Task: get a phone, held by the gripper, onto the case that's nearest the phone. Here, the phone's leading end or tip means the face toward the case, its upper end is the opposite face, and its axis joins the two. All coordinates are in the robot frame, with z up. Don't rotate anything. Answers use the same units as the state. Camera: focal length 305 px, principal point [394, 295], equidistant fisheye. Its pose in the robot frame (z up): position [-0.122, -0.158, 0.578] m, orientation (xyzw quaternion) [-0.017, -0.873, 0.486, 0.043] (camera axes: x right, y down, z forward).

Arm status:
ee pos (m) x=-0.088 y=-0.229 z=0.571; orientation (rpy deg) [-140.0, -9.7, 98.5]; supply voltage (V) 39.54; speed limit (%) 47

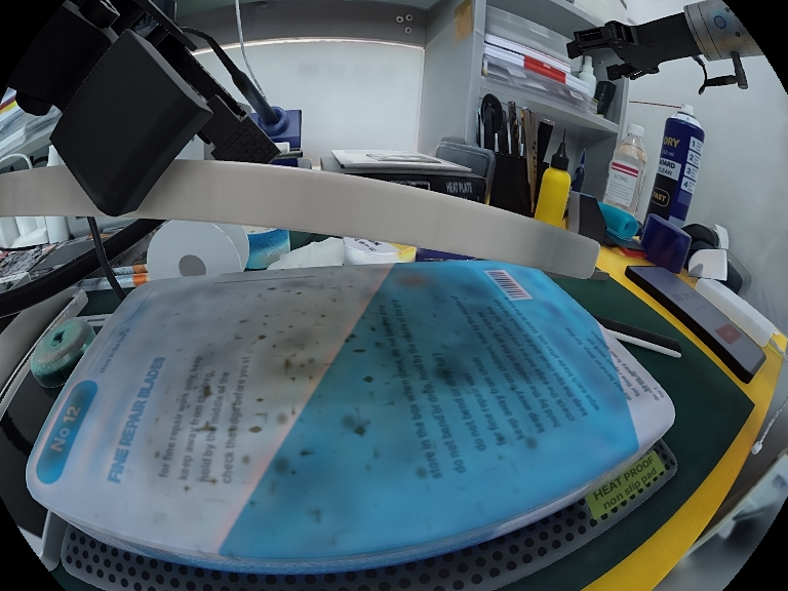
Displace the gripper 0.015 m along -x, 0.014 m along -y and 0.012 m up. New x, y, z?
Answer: x=-0.103 y=-0.243 z=0.583
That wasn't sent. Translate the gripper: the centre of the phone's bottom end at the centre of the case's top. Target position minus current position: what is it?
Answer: x=-0.020 y=0.009 z=-0.037
